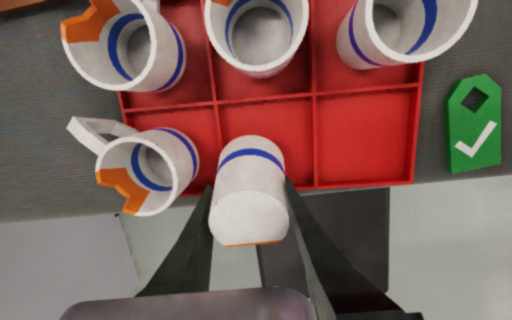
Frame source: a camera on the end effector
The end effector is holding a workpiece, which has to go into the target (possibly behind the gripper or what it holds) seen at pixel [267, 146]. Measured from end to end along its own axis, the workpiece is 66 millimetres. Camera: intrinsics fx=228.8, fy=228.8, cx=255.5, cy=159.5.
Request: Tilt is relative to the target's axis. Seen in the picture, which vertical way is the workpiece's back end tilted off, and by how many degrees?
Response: Down, 12°
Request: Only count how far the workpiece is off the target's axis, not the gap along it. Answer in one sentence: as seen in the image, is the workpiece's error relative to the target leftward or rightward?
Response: Its error is leftward.
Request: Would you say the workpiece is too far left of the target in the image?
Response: Yes
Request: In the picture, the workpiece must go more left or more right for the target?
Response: More right
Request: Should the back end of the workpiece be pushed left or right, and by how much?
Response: Left, 3°
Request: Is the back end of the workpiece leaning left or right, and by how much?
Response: Right, 3°
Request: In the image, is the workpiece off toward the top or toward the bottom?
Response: Bottom
